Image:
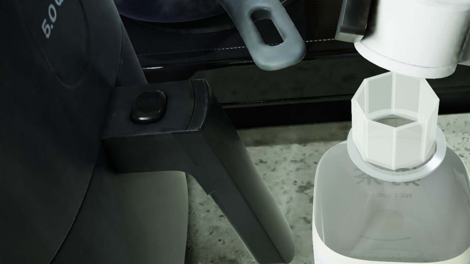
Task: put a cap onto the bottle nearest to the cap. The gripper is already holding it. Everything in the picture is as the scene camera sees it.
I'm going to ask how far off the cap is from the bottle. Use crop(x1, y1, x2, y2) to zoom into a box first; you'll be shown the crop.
crop(290, 0, 470, 180)
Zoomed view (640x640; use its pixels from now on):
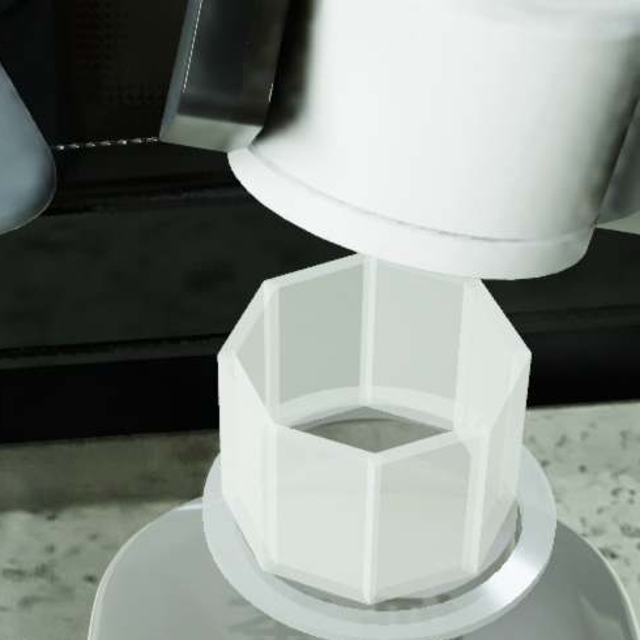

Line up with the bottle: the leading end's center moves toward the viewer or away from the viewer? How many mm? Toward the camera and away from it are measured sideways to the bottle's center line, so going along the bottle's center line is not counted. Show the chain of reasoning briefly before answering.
Leading end at (404, 198), bottle at (370, 352)
Gap along the axis ≈ 9.8 mm
Pushed straight on, it lands at (401, 281)
Its miss has a component of 71.4 px away from the viewer
Scale that way ≈ 7.88 px/mm
Offset = 71.4 / 7.88 = 9.1 mm
So: toward, 9.1 mm

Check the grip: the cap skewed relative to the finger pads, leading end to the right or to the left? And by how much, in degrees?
left, 2 degrees

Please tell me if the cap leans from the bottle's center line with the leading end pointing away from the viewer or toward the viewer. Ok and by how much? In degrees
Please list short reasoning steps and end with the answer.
If it were straight, the cap would be seen about 49° from end-on
It's seen about 68° from end-on
Its rear end leans 68 - 49 = 19° away from the viewer, so its leading end points toward the viewer
So: toward, 19 degrees

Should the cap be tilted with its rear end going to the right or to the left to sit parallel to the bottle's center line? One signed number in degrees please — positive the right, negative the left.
-14
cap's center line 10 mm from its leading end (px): (437, 92)
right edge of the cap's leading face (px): (588, 240)
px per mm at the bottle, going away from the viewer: 8.1
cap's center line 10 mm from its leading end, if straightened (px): (407, 107)
